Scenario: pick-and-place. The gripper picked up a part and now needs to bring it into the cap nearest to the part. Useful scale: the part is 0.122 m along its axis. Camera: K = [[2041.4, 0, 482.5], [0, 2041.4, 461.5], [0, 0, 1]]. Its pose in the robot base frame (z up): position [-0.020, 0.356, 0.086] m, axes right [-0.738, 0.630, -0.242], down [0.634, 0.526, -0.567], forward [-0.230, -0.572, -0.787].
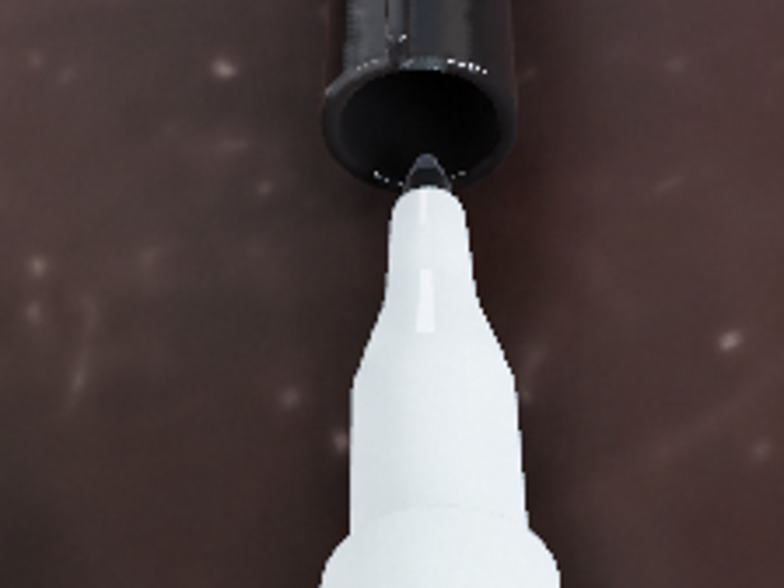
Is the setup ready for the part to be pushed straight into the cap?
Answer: No. Tilt the part's back end 10.6° away from the viewer, pivoting on its leading end. Move the part 0.002 m toward the viewer. Then slide it straight in.
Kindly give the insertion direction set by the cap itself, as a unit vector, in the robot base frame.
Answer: [-0.63, -0.77, 0.02]
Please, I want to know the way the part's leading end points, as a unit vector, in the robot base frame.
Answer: [-0.58, -0.80, -0.16]
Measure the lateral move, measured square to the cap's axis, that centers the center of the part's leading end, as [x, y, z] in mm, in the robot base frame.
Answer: [-0.2, 0.2, 2.2]
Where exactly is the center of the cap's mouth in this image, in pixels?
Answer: x=419, y=130
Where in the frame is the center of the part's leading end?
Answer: x=426, y=158
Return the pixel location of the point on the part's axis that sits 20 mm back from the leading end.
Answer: x=434, y=391
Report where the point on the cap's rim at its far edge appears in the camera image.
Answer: x=420, y=185
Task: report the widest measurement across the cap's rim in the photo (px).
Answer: 159
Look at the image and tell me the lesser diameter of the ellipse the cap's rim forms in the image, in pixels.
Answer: 112
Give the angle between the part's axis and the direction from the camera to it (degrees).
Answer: 35.7
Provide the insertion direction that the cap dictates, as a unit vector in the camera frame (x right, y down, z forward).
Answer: [-0.02, -0.82, 0.58]
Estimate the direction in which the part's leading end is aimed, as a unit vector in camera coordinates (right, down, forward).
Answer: [-0.04, -0.70, 0.72]
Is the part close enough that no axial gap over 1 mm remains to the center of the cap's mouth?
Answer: Yes
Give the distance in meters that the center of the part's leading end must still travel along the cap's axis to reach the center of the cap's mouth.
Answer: 0.000 m
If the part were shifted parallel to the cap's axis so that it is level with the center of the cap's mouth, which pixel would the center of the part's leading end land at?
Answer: x=426, y=157
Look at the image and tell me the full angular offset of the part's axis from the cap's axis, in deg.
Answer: 10.7
